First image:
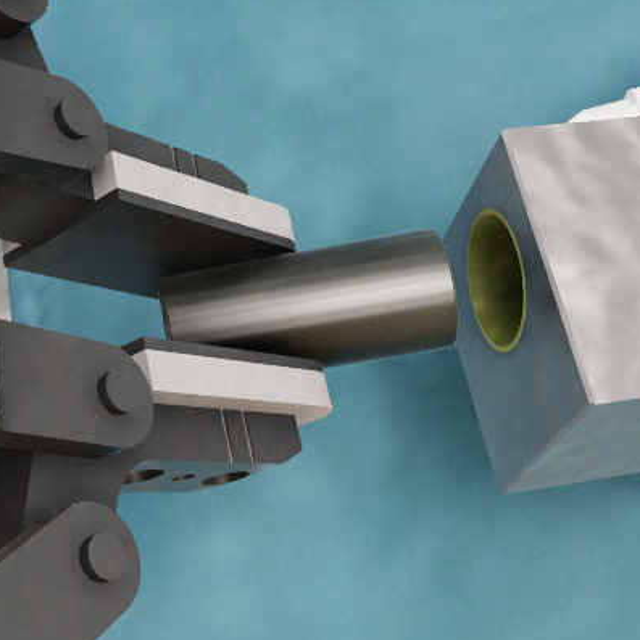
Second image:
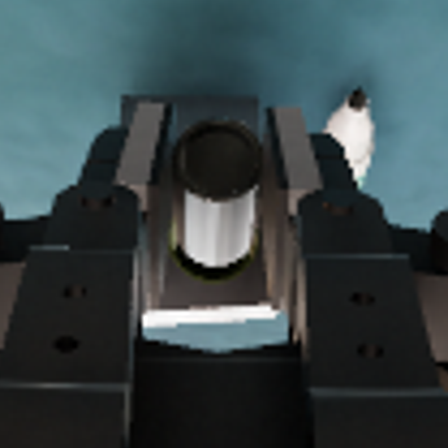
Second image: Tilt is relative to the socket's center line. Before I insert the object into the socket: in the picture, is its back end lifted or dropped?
Lifted

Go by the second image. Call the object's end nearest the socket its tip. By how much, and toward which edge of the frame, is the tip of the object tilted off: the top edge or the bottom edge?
7° toward the bottom edge

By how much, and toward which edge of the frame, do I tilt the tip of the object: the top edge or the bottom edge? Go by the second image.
7° toward the top edge

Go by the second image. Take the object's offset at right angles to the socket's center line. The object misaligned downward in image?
No

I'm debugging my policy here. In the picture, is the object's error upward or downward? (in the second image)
Upward
